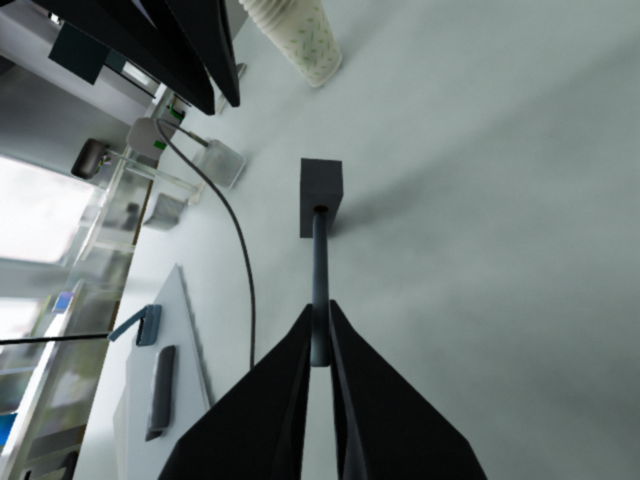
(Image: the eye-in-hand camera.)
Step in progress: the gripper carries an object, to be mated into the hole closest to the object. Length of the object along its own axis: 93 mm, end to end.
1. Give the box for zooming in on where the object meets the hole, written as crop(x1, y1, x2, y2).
crop(260, 170, 360, 270)
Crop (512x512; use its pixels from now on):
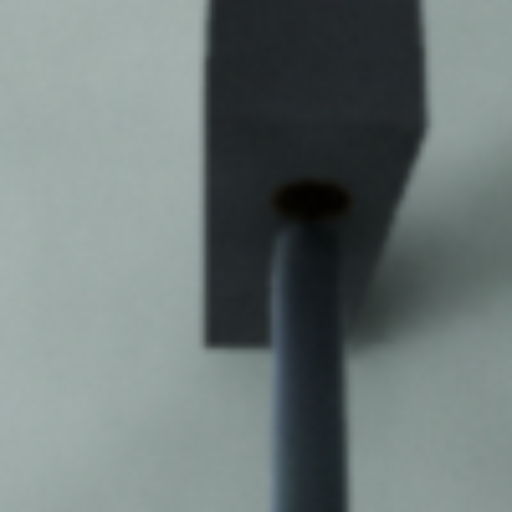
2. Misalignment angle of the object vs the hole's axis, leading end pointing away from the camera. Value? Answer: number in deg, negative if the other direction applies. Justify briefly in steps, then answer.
If it were straight, the object would be seen about 63° from end-on
It's seen about 49° from end-on
Its rear end leans 63 - 49 = 14° towards the camera, so its leading end points away from the camera
Answer: +14
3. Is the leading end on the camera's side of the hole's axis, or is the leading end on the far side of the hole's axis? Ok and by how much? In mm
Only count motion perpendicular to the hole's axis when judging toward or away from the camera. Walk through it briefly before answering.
Leading end at (308, 240), hole at (311, 200)
Gap along the axis ≈ 1.7 mm
Pushed straight in, it lands at (308, 229)
Its miss has a component of 28.9 px away from the camera
Scale that way ≈ 3.42 px/mm
Offset = 28.9 / 3.42 = 8.5 mm
Answer: Far side, 8.5 mm
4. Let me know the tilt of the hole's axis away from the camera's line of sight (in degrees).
61°
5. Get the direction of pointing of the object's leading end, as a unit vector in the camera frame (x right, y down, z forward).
[0.00, -0.83, 0.56]
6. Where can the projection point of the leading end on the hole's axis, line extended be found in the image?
(311, 211)
